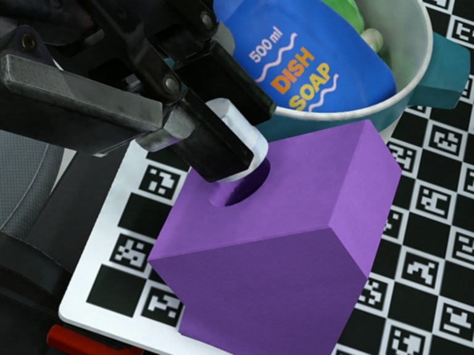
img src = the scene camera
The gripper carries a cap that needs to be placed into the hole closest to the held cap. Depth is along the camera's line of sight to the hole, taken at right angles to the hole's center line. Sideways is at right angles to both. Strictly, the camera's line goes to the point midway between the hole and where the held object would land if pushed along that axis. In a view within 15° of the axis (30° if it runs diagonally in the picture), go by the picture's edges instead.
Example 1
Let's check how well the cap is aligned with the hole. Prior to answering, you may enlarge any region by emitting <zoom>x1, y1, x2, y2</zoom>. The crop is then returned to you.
<zoom>180, 110, 320, 250</zoom>
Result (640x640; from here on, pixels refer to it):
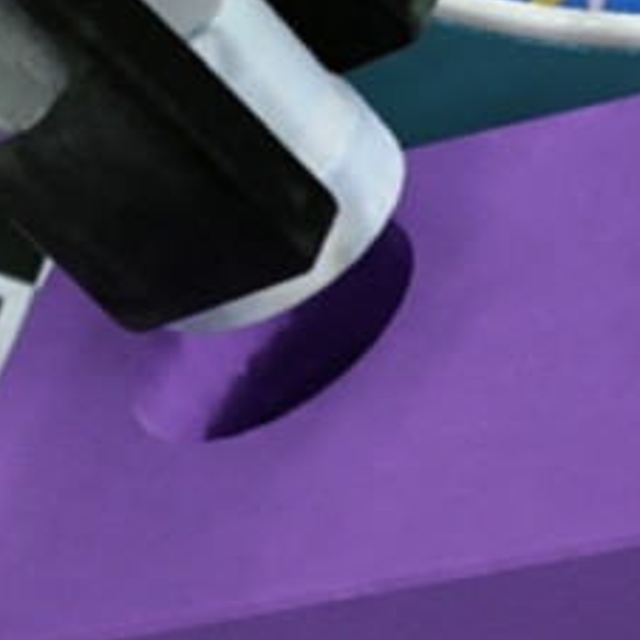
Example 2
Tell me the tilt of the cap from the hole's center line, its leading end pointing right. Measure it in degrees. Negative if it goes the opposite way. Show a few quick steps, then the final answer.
Leading end at (274, 230)
10 mm back along its center line: (214, 144)
If it were straight, that would be at (210, 144)
The difference has a component of 3.1 px right
At about 12.26 px/mm, that's 3.1 / 12.26 = 0.3 mm
Its back end leans asin(0.3 / 10) = 2° that way, so its leading end points left
So: -2
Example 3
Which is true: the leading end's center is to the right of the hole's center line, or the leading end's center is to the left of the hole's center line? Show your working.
Leading end at (274, 230), hole at (271, 324)
Gap along the axis ≈ 7.9 mm
Pushed straight in, it lands at (323, 296)
Its miss has a component of 58.4 px right
Scale that way ≈ 11.99 px/mm
Offset = 58.4 / 11.99 = 4.9 mm
So: right
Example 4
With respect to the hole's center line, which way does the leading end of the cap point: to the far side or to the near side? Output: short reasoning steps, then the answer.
If it were straight, the cap would be seen about 60° from end-on
It's seen about 58° from end-on
Its back end leans 60 - 58 = 2° to the near side, so its leading end points to the far side
So: far side
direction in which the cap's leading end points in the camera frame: [0.48, 0.69, 0.53]
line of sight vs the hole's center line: 60°
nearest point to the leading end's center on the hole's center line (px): (221, 258)
